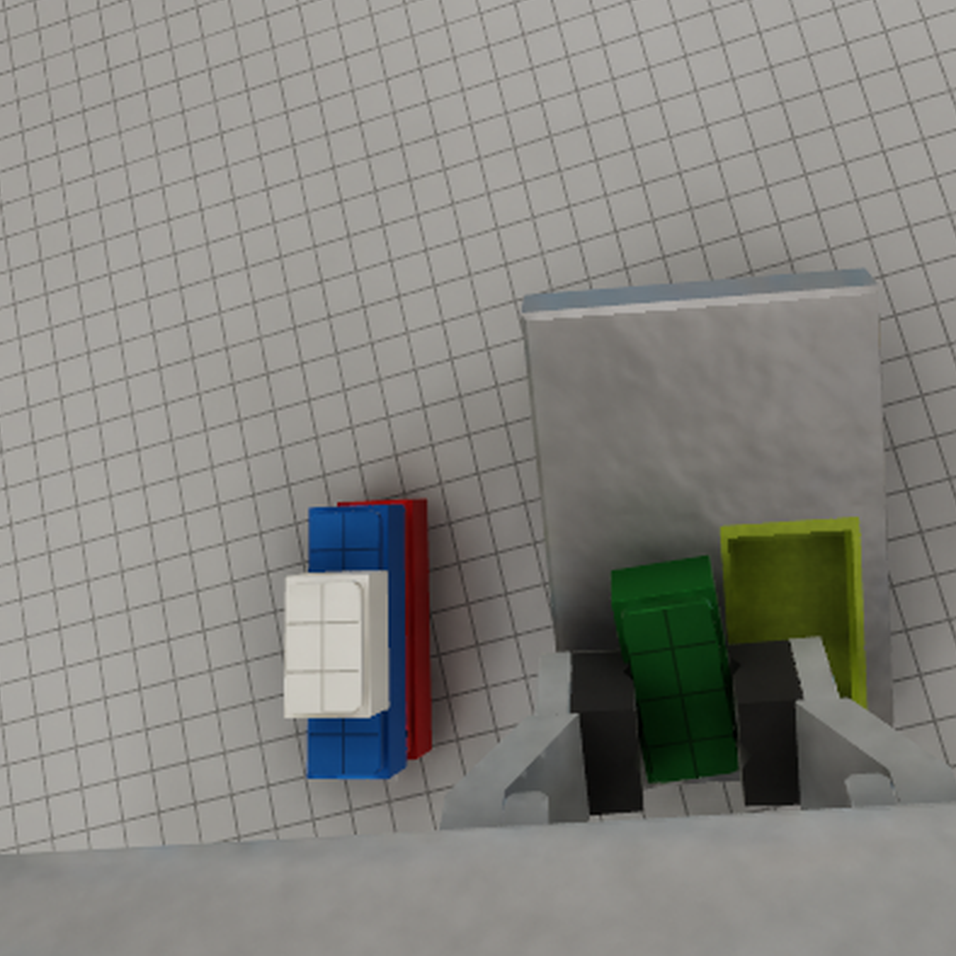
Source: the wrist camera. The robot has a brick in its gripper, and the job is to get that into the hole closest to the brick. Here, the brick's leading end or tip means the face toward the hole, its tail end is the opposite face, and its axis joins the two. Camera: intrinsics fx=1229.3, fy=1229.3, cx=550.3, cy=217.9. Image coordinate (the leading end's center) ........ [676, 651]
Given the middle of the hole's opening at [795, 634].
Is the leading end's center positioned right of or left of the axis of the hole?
Left
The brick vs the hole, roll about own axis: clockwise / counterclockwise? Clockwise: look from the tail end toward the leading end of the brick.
Counterclockwise
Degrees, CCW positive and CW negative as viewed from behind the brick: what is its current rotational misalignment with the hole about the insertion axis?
6°
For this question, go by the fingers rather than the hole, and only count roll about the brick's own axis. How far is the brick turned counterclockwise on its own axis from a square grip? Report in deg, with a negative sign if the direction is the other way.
+6
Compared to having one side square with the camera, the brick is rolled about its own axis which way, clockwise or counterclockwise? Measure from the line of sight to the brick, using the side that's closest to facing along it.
Counterclockwise
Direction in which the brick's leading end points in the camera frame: [0.04, -0.22, 0.97]
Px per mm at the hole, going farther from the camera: 5.6
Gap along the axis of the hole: 1.5 mm
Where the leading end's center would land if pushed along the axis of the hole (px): [676, 646]
